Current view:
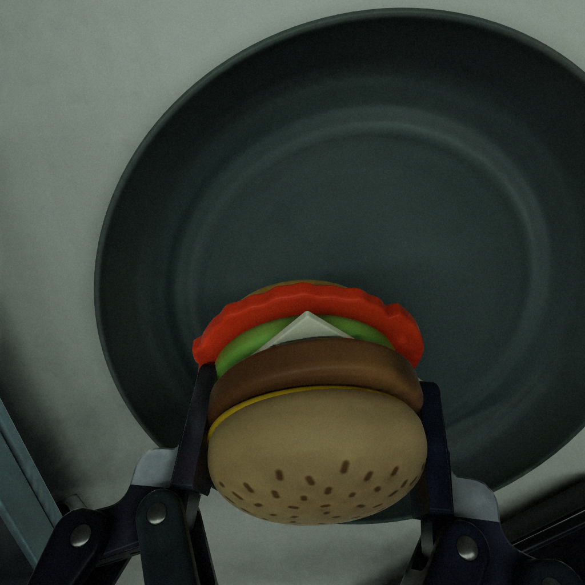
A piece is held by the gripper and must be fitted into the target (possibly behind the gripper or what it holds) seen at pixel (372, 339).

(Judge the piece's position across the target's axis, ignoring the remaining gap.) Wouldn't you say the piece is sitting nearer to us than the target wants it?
Yes
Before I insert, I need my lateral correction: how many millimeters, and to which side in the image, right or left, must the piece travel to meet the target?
29 mm, right
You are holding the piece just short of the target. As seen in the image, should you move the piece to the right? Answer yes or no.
Yes
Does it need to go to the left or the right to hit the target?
right
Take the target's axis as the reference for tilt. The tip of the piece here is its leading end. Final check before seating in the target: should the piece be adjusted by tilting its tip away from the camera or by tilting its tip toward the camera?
It should be adjusted by tilting its tip 25° away from the camera.
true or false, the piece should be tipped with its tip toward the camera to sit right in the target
false
